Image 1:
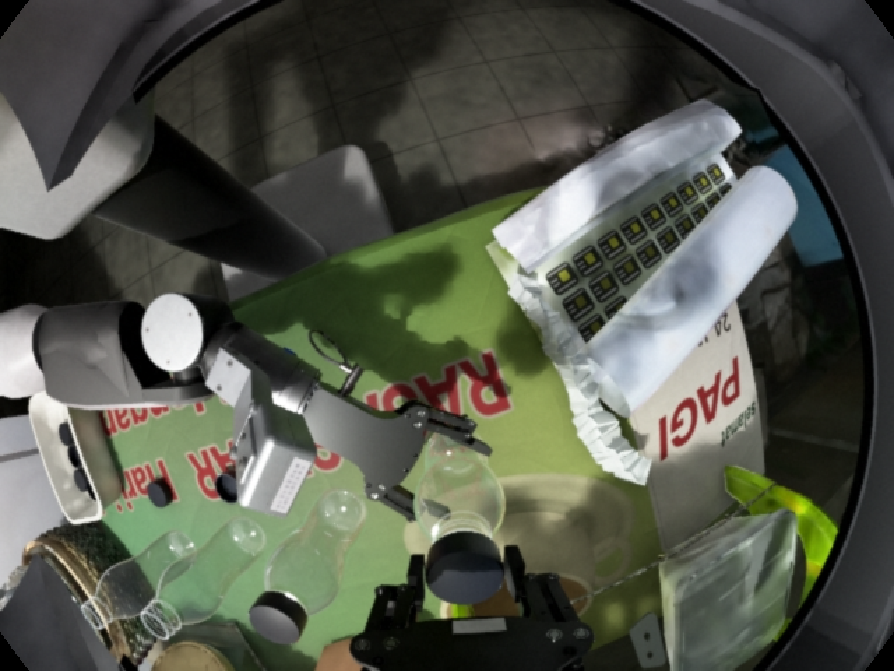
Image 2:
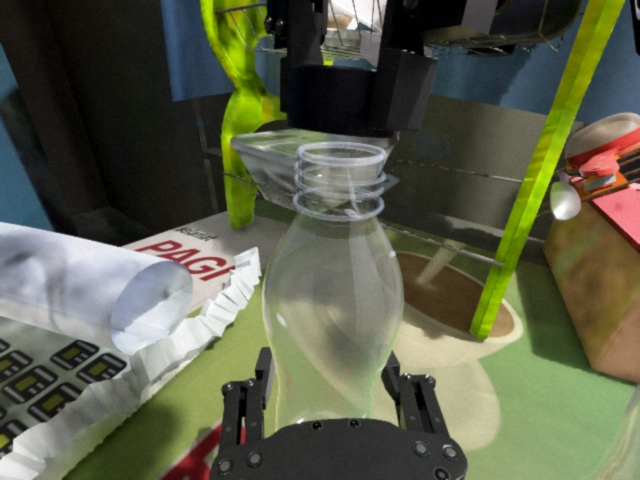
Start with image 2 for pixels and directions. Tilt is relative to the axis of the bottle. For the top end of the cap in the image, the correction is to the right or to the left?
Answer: left
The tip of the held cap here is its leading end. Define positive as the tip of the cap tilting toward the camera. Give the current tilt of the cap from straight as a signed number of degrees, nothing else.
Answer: 3
